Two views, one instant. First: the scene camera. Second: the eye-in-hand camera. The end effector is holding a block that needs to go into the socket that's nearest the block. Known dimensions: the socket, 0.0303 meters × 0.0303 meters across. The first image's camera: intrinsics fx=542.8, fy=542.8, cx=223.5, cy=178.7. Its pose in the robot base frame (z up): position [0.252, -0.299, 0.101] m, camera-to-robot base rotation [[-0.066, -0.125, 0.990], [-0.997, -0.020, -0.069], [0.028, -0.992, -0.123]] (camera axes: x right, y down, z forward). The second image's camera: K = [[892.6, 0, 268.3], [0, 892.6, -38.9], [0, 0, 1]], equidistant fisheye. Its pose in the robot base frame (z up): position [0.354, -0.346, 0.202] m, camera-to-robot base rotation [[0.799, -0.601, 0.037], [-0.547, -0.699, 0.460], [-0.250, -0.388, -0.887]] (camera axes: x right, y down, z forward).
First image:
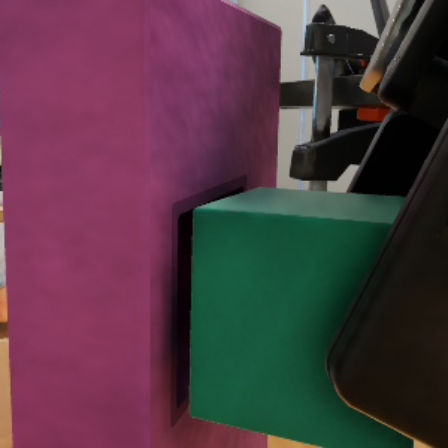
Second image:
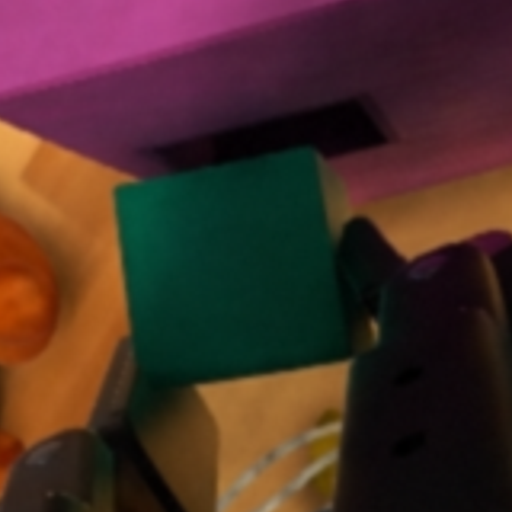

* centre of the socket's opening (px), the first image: (214, 283)
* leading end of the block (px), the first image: (227, 286)
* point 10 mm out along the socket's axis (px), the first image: (269, 291)
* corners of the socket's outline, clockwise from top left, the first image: (178, 215), (243, 185), (240, 332), (176, 410)
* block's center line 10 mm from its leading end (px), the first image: (288, 294)
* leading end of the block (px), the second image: (237, 184)
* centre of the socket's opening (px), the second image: (279, 146)
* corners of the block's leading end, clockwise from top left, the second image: (110, 185), (312, 143), (345, 181), (178, 215)
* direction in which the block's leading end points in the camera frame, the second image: [-0.16, -0.88, 0.44]
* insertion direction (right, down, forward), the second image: [-0.17, -0.88, 0.44]
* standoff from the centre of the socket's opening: 4.8 mm
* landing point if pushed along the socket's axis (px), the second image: (232, 154)
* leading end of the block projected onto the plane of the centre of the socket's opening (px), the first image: (199, 282)
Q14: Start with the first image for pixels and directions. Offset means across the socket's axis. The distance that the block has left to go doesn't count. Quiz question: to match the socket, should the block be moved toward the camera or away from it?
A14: Away from it
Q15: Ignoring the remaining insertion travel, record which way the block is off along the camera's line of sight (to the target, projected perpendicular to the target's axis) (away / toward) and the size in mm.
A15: Toward, 7.3 mm
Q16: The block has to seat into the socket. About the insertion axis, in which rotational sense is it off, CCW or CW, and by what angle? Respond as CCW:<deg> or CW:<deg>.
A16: CW:2.7
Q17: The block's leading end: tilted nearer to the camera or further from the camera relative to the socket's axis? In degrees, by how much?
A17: 0.9° further
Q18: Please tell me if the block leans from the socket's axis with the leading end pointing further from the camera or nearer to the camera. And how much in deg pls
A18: 0.9° further
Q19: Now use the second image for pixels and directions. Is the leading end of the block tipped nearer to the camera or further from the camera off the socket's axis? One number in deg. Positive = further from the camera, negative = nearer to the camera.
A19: 0.5
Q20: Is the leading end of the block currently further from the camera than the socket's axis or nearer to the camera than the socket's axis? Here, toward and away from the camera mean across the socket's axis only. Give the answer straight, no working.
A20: nearer
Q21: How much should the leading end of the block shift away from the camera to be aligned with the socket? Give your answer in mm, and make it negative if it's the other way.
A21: 0.7
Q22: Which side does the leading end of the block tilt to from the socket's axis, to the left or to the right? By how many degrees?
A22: 0.8° right
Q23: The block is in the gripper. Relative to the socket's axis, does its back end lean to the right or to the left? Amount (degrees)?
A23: 0.8° left
